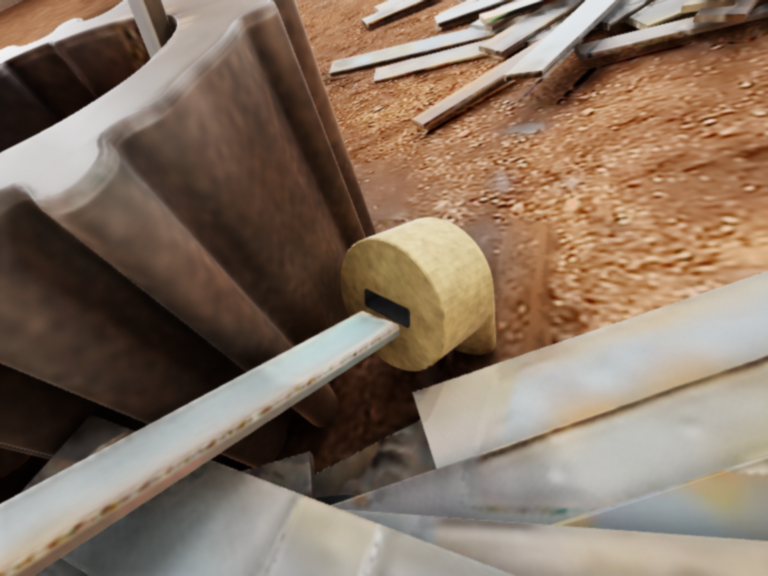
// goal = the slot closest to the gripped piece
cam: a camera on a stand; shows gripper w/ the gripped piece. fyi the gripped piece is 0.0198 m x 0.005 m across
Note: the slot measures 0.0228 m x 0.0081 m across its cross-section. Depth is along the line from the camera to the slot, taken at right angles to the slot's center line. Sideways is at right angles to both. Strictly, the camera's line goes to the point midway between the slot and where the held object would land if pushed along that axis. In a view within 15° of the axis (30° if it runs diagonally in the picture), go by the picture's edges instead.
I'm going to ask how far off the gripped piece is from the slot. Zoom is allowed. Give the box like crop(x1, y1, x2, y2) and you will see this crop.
crop(200, 200, 500, 500)
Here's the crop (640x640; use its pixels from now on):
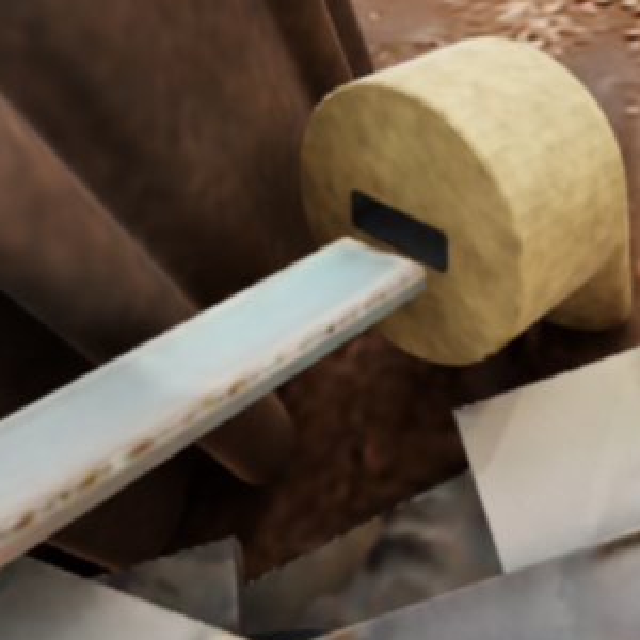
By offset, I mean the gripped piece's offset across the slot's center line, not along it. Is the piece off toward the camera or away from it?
toward
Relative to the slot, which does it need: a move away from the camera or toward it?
away
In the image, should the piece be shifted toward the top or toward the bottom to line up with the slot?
Toward the top
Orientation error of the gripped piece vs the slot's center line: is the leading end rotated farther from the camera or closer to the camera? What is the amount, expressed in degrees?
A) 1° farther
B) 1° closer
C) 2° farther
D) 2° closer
C
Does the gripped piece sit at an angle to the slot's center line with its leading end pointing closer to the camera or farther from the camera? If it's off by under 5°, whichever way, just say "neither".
neither
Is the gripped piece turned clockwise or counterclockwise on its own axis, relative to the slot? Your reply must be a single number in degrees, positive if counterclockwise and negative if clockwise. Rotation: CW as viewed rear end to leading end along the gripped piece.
7
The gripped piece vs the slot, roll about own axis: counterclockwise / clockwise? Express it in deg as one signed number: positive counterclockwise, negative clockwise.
7
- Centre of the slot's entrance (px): [397, 229]
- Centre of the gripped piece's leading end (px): [382, 262]
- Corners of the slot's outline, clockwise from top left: [354, 190], [444, 233], [443, 271], [355, 226]
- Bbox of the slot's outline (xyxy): [354, 190, 444, 271]
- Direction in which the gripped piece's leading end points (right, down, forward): [0.68, -0.34, 0.65]
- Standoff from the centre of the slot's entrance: 9.2 mm
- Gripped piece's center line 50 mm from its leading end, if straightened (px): [123, 414]
